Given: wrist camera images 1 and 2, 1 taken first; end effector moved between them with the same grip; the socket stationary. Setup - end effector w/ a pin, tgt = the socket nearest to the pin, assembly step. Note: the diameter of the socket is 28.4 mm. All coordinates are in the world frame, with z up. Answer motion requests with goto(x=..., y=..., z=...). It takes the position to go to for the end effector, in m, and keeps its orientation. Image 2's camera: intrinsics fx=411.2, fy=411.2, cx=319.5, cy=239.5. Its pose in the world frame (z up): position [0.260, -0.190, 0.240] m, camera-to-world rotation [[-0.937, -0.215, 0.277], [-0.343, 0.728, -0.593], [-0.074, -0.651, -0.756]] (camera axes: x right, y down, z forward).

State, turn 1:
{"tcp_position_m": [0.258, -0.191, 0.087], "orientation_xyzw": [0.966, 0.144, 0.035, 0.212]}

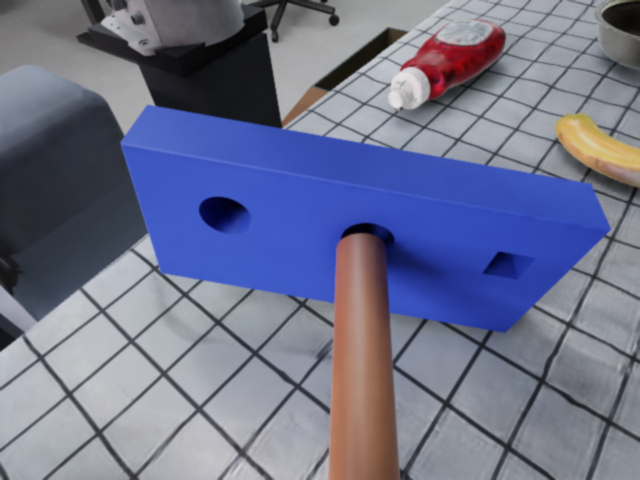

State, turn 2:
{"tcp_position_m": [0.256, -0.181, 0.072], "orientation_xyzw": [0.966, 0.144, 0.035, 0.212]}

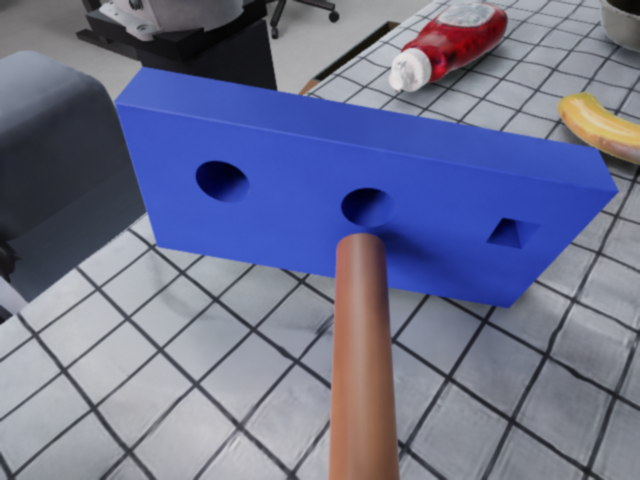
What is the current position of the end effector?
[0.256, -0.181, 0.072]
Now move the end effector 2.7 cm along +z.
goto(x=0.256, y=-0.181, z=0.099)
